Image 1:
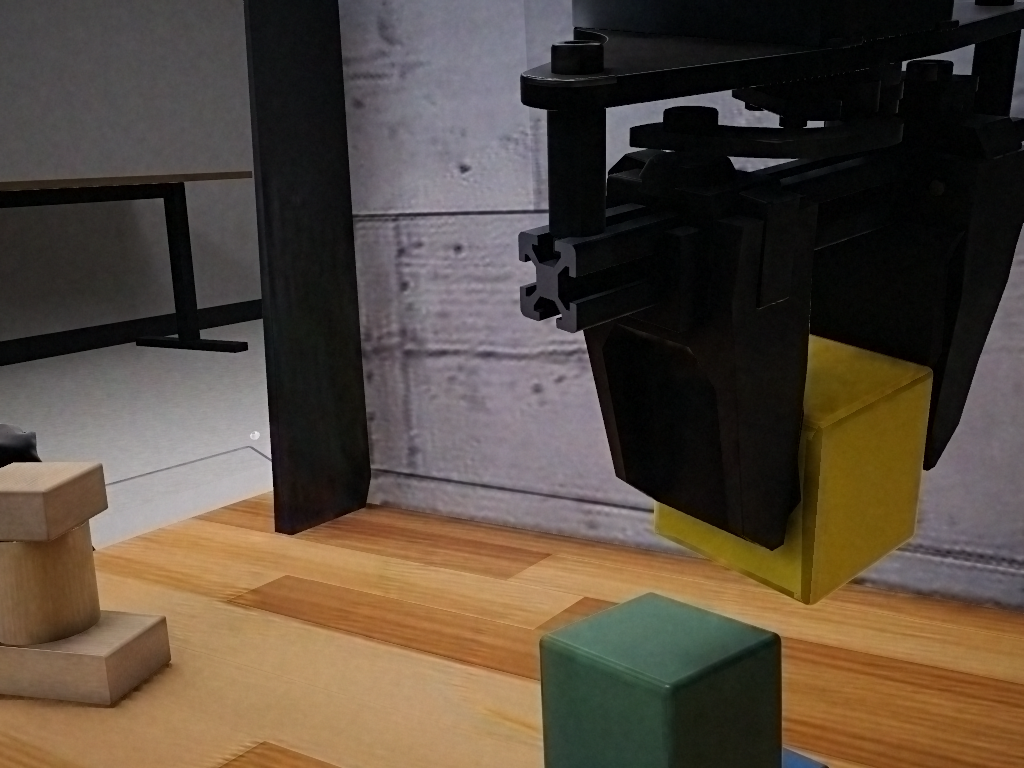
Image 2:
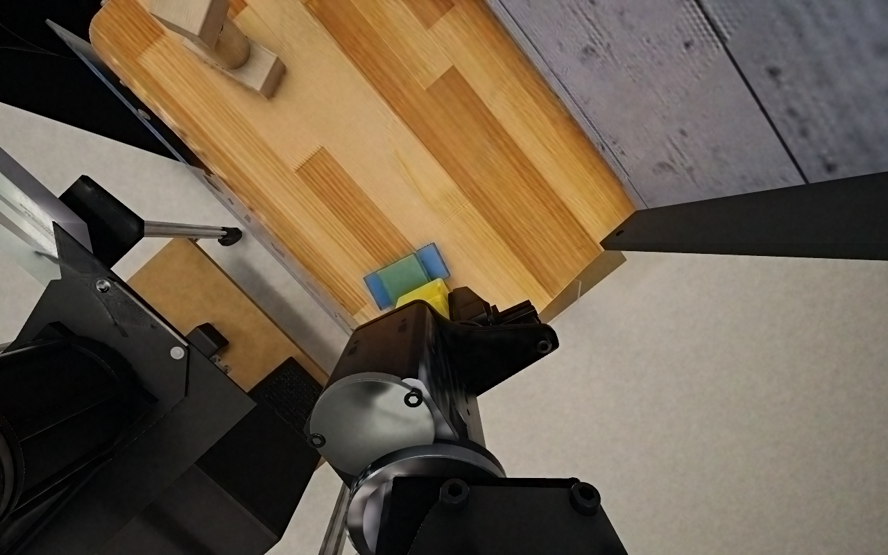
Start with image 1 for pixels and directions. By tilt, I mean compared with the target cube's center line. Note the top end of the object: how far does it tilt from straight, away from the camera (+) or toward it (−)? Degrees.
-11.7°

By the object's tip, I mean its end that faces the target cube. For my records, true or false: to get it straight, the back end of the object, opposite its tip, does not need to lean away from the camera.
False

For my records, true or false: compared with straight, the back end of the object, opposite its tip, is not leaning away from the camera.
True

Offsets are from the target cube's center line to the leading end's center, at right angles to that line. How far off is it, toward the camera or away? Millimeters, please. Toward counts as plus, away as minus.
+6.1 mm

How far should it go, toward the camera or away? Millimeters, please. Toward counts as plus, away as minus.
-6.1 mm

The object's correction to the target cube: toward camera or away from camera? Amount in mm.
Away from camera, 6.1 mm.

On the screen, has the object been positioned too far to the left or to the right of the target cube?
It has been positioned too far to the right.

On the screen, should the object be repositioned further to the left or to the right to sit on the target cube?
It should be repositioned further to the left.

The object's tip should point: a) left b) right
b

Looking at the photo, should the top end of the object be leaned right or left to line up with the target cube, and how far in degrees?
Left, 2.8°

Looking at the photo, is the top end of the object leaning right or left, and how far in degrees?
Right, 2.8°
